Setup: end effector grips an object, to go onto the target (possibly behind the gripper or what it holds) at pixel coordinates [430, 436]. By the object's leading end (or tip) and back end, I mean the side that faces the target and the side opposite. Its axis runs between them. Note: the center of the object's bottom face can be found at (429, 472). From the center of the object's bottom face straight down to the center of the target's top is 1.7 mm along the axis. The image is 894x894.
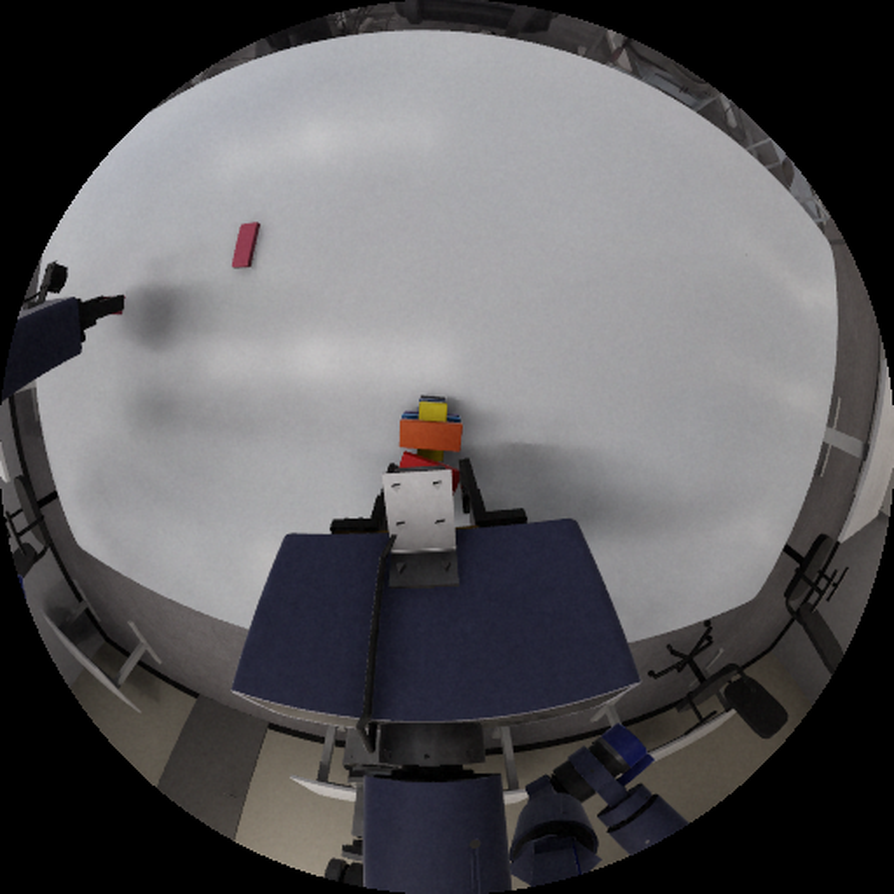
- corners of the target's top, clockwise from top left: (399, 420), (463, 424), (460, 452), (398, 448)
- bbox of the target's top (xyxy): [398, 420, 463, 452]
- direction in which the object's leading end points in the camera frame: [-0.02, -0.27, 0.96]
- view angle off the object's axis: 20°
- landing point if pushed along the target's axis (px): (429, 471)
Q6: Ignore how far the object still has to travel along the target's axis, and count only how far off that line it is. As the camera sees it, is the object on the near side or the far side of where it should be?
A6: the far side
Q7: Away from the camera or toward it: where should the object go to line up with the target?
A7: Toward it
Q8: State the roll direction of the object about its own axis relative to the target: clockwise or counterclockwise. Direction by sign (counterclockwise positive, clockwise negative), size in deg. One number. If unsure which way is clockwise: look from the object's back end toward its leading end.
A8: -15
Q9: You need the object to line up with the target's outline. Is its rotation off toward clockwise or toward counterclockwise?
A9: It's off toward clockwise.
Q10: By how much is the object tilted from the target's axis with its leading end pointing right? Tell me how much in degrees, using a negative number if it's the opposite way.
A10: 0
